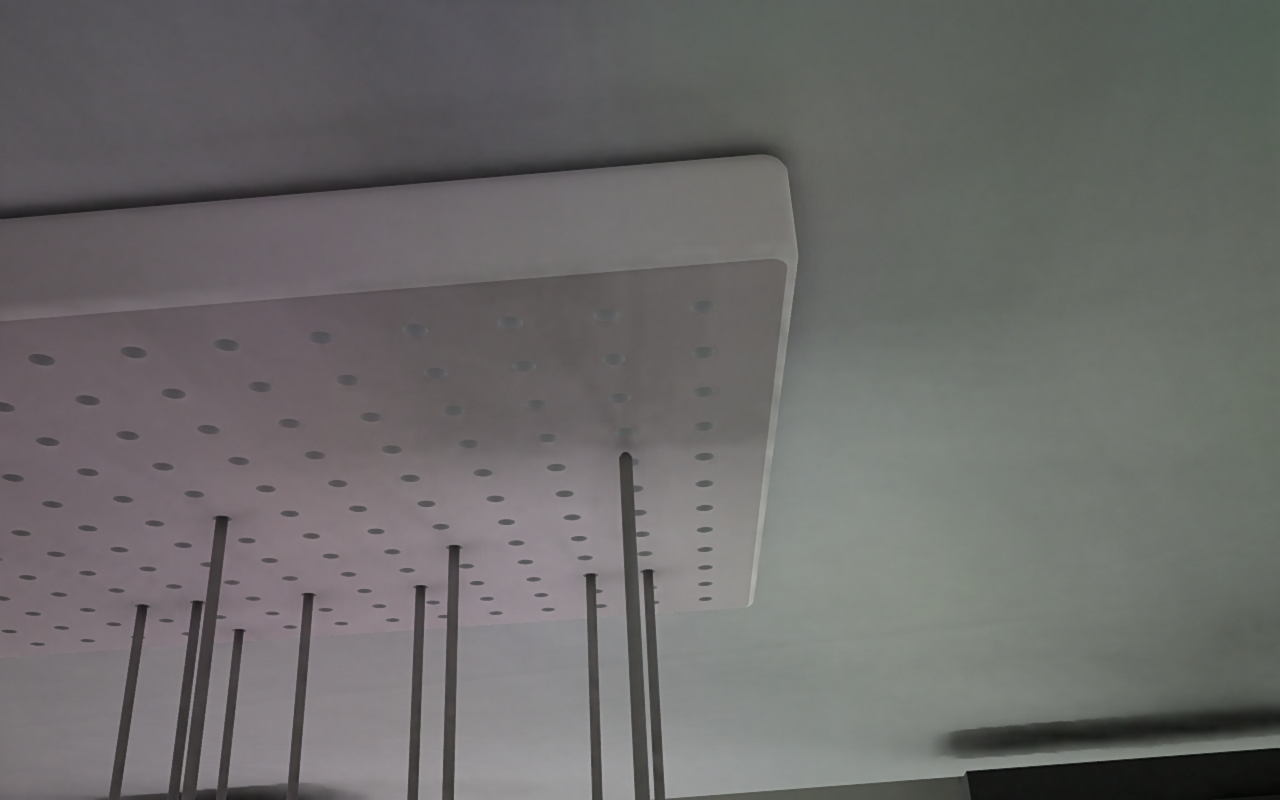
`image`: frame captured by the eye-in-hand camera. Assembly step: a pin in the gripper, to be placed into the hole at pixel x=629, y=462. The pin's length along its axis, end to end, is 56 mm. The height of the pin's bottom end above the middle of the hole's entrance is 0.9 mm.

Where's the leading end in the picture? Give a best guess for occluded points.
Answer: x=625, y=453

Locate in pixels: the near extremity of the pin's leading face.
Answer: x=625, y=450

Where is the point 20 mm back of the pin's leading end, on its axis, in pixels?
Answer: x=632, y=604

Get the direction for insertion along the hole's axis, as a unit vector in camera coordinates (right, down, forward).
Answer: [-0.05, -0.90, 0.44]

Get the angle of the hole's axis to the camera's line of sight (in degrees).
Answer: 67°

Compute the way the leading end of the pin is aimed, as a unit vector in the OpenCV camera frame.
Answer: [-0.05, -0.89, 0.45]

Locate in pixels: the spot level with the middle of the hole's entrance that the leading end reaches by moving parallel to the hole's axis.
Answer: x=625, y=447

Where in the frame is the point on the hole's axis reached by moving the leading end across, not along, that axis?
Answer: x=630, y=468

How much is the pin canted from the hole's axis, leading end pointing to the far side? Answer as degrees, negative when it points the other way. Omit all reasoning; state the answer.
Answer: 1

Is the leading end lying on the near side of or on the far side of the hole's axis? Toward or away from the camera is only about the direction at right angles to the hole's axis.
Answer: near side
